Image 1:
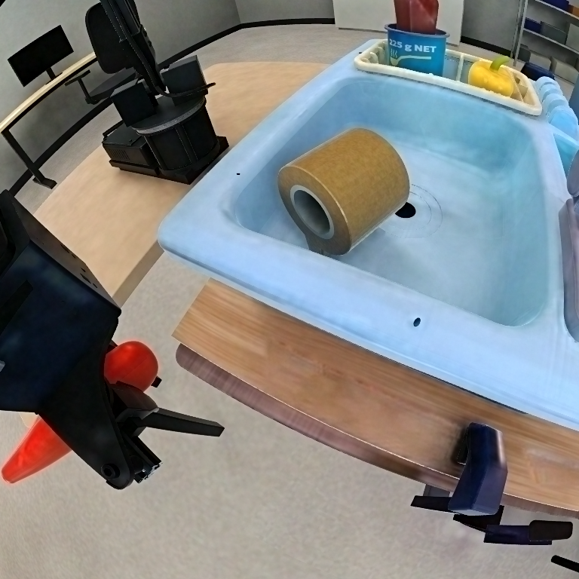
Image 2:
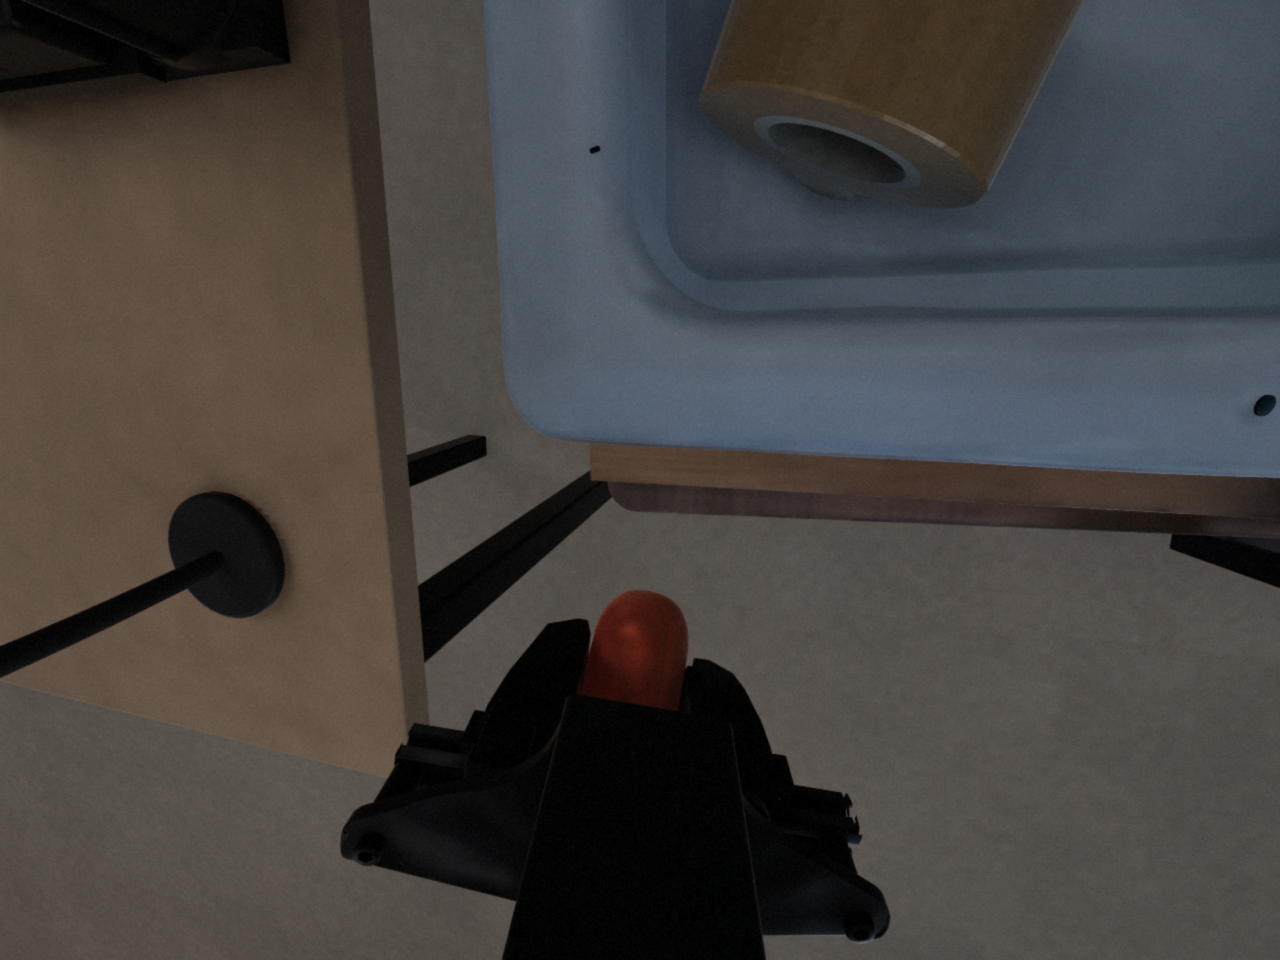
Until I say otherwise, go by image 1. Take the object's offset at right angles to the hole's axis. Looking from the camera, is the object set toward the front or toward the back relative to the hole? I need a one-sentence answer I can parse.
It is set toward the back.

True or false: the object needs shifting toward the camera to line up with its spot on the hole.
True

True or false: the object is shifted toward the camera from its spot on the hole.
False

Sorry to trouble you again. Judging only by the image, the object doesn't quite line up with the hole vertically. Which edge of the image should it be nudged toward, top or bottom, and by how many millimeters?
Top, 5.8 mm

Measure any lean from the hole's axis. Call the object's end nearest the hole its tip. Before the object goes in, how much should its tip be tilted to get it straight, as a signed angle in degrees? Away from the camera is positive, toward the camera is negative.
-25°
